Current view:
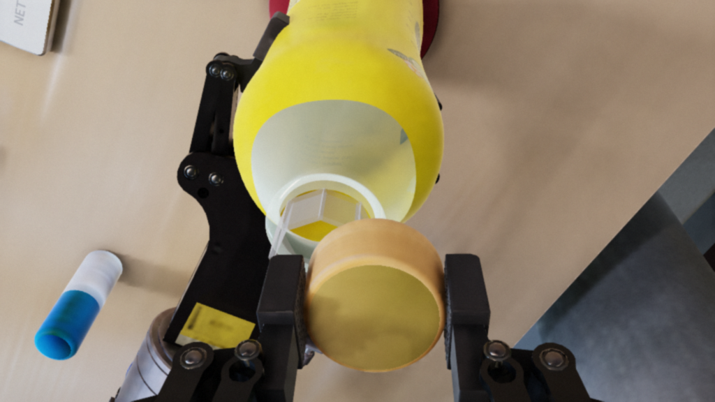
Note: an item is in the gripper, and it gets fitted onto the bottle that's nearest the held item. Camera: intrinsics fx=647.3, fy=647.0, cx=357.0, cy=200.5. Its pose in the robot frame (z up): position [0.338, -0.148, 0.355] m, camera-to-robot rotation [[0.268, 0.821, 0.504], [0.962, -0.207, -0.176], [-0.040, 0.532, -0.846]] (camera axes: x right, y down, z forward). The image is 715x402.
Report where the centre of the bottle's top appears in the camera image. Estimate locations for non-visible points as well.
(321, 259)
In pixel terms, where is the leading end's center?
(375, 276)
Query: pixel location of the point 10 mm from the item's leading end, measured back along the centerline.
(374, 302)
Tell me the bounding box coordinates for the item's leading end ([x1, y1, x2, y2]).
[308, 216, 443, 330]
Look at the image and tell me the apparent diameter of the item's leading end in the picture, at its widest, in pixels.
136
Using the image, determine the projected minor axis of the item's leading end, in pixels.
113
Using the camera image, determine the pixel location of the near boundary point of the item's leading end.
(382, 217)
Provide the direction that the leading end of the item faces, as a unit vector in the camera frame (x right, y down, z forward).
[0.04, -0.46, 0.89]
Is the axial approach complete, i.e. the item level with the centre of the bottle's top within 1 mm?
No
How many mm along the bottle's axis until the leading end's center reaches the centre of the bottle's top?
8.3 mm
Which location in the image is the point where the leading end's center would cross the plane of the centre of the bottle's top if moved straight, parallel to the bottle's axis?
(376, 254)
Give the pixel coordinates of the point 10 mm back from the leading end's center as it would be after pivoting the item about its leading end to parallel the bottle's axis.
(374, 305)
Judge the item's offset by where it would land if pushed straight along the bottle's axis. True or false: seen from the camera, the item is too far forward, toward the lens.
True
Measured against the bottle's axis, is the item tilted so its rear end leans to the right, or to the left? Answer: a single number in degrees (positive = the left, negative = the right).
1
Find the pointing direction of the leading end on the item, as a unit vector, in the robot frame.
[0.08, -0.02, -1.00]
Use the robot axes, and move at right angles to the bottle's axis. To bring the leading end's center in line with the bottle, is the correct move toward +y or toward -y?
-y
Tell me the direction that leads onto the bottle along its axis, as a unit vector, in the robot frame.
[0.00, 0.00, -1.00]
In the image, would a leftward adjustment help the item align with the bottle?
Yes
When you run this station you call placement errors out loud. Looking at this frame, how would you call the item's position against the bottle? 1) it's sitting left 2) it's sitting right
2
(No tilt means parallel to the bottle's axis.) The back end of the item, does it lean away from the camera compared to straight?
No
